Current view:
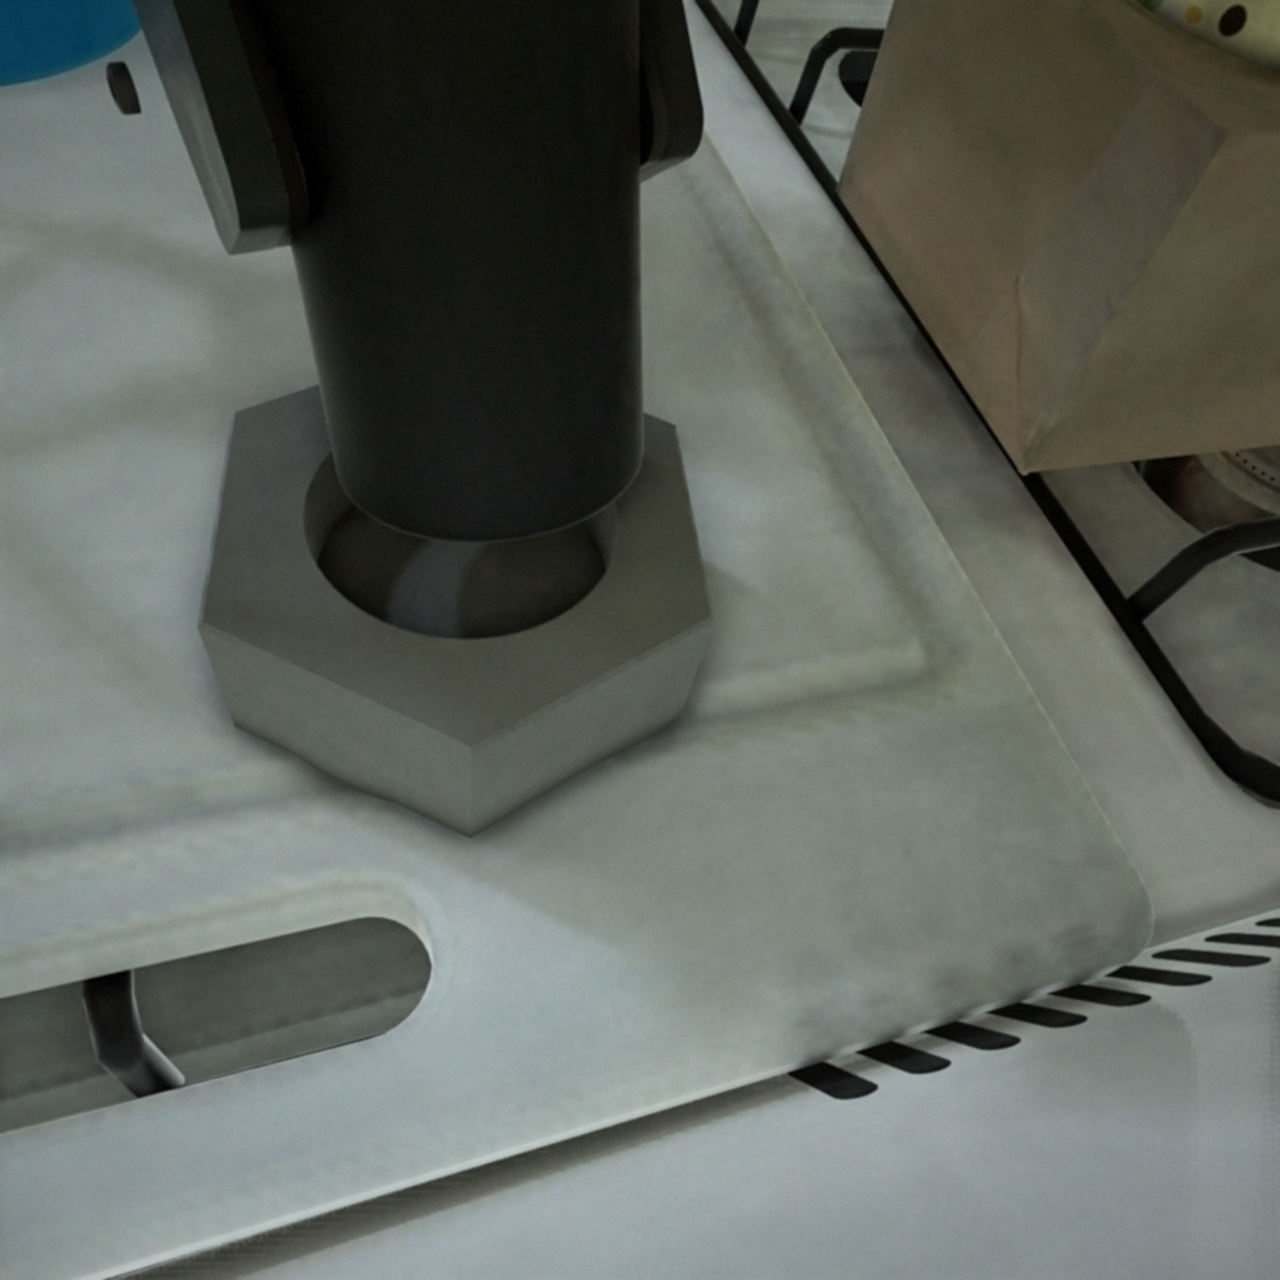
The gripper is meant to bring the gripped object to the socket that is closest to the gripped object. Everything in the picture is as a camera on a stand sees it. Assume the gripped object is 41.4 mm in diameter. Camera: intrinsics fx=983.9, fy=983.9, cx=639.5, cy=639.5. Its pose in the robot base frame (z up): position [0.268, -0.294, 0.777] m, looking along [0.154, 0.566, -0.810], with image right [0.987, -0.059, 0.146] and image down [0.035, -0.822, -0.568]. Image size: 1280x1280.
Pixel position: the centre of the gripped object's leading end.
[493, 461]
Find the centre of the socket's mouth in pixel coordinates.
[465, 511]
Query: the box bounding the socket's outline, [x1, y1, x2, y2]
[304, 404, 618, 638]
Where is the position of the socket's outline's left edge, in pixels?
[303, 504]
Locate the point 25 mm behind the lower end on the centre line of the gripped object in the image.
[472, 281]
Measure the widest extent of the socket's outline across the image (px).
314
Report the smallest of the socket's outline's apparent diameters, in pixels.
234
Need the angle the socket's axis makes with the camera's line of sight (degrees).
42
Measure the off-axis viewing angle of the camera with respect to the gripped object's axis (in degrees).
59
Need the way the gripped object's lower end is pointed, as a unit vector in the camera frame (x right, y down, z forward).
[0.00, 0.75, 0.66]
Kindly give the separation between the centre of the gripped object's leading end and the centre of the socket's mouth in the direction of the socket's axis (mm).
7
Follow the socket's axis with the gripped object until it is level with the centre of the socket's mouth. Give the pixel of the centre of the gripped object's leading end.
[492, 497]
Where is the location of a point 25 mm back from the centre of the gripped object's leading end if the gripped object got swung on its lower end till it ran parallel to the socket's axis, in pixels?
[498, 308]
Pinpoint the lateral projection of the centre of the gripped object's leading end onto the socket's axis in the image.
[465, 475]
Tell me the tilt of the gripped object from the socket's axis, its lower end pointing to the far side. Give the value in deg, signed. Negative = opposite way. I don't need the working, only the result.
-14
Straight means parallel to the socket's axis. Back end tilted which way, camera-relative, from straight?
Away from the camera.
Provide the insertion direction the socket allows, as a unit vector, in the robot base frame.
[0.00, 0.00, -1.00]
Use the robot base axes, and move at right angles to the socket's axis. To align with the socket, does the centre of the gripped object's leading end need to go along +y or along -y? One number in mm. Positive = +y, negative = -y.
-3
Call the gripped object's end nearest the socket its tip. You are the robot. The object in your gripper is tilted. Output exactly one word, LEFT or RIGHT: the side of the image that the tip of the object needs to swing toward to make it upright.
LEFT
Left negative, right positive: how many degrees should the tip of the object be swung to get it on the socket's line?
-7°
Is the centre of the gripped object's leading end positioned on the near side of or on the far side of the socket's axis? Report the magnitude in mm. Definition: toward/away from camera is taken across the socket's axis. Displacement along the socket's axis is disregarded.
3 mm to the far side
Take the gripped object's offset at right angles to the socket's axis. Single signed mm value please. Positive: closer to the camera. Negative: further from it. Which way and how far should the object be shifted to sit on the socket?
3
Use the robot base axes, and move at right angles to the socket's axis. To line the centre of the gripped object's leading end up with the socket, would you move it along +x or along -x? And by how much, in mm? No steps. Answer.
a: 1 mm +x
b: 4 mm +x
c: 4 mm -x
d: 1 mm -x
c
